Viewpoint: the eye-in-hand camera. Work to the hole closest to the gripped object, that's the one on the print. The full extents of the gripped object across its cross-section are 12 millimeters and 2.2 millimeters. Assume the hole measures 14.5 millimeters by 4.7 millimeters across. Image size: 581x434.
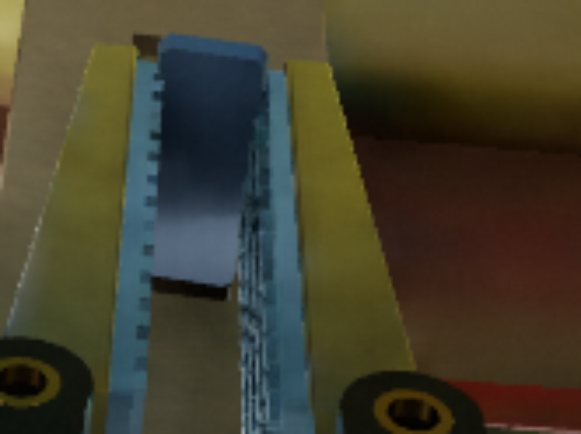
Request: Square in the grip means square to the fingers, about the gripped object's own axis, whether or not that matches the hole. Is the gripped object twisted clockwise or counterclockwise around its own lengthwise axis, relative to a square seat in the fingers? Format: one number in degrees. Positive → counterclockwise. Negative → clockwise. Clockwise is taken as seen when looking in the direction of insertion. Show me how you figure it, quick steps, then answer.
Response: Across its leading end, its midline runs from [135, 269] to [234, 283]
Square in the fingers, that would run from [135, 271] to [235, 281]
So it's rolled about 4° clockwise
Answer: -4

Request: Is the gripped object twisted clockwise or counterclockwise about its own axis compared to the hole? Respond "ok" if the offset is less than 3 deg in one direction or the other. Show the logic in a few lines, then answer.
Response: Across its leading end, its midline runs from [135, 269] to [234, 283]
Matched to the hole, that would run from [135, 272] to [235, 280]
So it's rolled about 6° clockwise
Answer: clockwise

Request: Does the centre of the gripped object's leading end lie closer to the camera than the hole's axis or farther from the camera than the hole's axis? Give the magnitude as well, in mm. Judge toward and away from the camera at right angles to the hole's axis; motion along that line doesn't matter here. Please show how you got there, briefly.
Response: Leading end at [185, 276], hole at [174, 281]
Gap along the axis ≈ 7.7 mm
Pushed straight in, it lands at [175, 321]
Its miss has a component of 39.0 px closer to the camera
Scale that way ≈ 5.86 px/mm
Offset = 39.0 / 5.86 = 6.7 mm
Answer: closer, 6.7 mm

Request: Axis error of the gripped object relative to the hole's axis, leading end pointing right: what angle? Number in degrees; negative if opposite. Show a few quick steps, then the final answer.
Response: Leading end at [185, 276]
30 mm back along its center line: [210, 77]
If it were straight, that would be at [229, 82]
The difference has a component of 19.5 px left
At about 9.24 px/mm, that's 19.5 / 9.24 = 2.1 mm
Its back end leans asin(2.1 / 30) = 4° that way, so its leading end points right
Answer: +4

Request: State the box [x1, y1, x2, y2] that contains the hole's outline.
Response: [117, 260, 231, 300]

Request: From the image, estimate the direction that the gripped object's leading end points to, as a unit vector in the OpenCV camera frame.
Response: [-0.06, 0.80, 0.60]

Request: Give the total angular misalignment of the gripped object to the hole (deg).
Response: 4 deg
